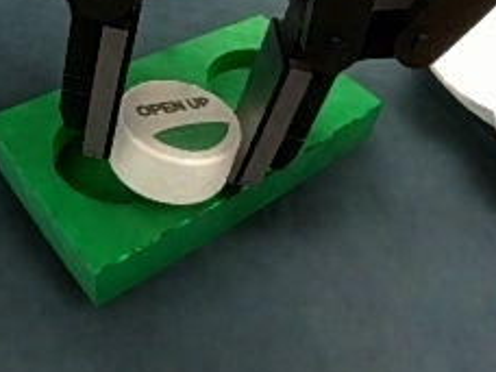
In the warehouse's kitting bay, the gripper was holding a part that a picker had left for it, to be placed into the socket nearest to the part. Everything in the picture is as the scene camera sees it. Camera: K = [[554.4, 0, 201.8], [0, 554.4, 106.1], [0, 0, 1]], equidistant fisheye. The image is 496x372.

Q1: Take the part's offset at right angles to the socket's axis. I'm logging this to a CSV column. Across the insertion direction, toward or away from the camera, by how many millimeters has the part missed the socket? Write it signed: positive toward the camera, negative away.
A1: 4
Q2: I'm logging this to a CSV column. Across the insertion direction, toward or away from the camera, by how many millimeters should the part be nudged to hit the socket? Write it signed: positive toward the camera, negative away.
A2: -4
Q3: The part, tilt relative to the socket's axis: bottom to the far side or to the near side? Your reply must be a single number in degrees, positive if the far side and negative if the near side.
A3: -4
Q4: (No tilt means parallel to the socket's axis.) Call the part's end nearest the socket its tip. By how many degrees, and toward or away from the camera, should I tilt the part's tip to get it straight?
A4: 4 degrees, away from the camera.
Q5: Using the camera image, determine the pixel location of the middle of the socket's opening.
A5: [120, 149]
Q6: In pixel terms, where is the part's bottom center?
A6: [168, 158]
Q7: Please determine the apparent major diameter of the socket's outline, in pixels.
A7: 138 px
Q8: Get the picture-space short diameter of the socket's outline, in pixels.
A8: 100 px
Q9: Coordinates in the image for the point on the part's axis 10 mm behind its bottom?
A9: [177, 129]
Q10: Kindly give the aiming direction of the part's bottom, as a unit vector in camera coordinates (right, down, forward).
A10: [-0.26, 0.77, 0.59]
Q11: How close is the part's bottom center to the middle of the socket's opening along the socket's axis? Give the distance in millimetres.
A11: 3 mm
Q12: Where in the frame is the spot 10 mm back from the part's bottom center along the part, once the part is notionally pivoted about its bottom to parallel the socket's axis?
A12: [172, 130]
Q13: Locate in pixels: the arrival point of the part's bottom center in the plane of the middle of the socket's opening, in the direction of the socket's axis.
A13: [167, 165]
